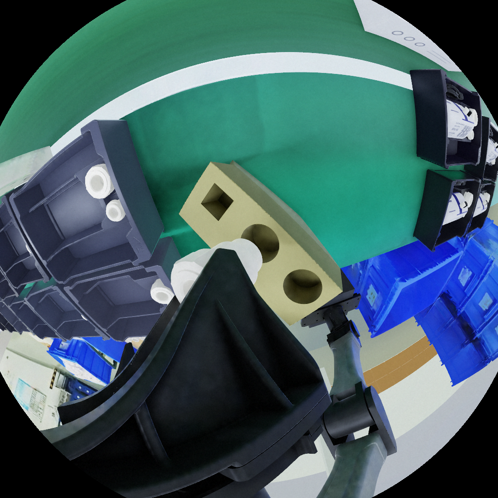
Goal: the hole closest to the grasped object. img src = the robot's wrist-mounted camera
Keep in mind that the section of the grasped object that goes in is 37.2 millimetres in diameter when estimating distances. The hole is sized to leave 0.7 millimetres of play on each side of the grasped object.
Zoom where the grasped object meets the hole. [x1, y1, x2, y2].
[200, 180, 310, 290]
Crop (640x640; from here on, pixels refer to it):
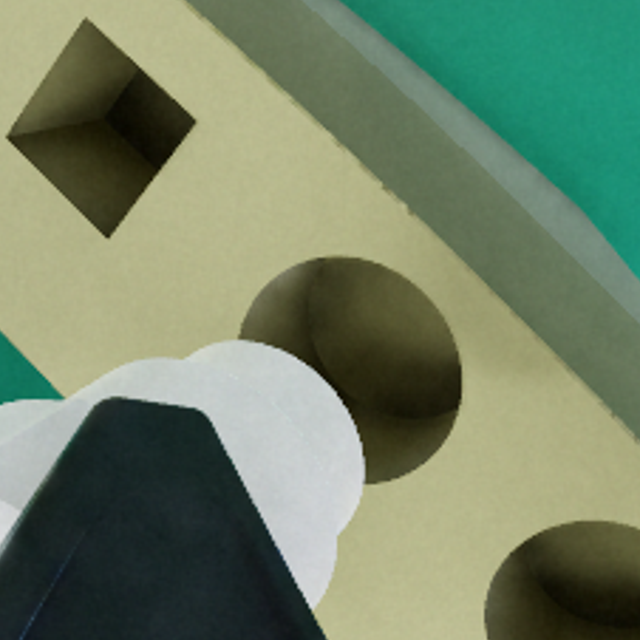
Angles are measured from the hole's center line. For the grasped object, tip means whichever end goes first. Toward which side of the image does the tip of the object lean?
Right
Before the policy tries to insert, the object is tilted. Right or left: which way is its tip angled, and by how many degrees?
Right, 4.5 degrees
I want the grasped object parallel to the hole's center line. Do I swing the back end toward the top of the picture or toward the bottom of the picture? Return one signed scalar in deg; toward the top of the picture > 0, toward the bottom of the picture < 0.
4.5
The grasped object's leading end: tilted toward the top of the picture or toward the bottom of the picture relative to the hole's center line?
up
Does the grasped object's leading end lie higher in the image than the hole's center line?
yes
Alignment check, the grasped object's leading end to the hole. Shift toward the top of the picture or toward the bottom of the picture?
down
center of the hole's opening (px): (345, 373)
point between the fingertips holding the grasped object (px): (19, 531)
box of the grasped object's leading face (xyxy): [162, 339, 366, 549]
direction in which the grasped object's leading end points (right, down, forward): [0.45, -0.37, 0.81]
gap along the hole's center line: 39 mm
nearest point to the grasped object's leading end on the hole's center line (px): (248, 459)
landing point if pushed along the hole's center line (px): (355, 364)
